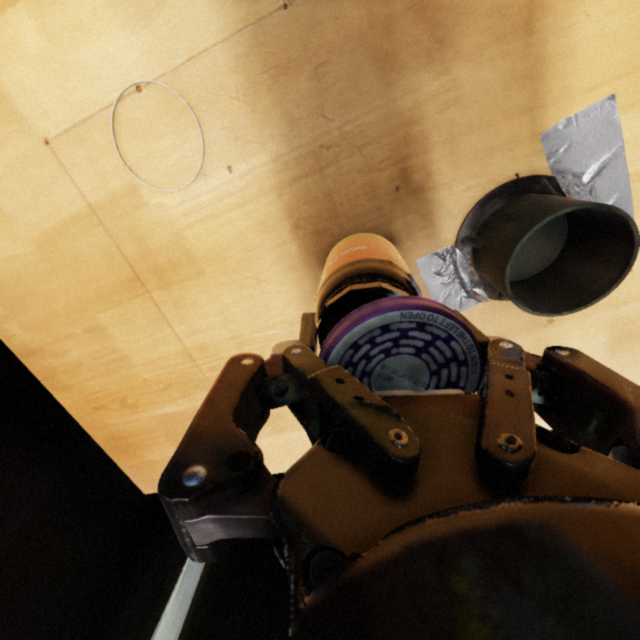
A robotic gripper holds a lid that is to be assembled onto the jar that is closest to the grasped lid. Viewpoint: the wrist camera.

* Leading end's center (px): (395, 369)
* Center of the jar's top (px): (370, 336)
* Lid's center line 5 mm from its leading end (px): (398, 376)
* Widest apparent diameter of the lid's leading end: 161 px
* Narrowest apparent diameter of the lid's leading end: 130 px
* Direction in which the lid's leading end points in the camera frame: [-0.01, -0.41, 0.91]
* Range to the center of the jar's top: 16.6 cm
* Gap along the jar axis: 0.0388 m
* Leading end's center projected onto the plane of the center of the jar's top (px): (386, 326)
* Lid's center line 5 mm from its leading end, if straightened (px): (396, 376)

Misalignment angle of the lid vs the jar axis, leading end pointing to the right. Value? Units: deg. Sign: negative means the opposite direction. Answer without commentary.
-7

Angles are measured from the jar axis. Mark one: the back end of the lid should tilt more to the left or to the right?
left

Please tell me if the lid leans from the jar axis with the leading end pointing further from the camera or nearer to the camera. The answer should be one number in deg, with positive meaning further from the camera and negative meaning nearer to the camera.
+1

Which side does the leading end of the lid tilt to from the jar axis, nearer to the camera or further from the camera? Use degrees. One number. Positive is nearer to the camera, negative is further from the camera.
-1

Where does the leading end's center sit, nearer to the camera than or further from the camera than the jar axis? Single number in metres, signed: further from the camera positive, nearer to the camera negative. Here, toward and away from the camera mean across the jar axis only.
-0.0050

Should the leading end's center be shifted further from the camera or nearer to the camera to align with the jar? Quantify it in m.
Further, 0.0050 m
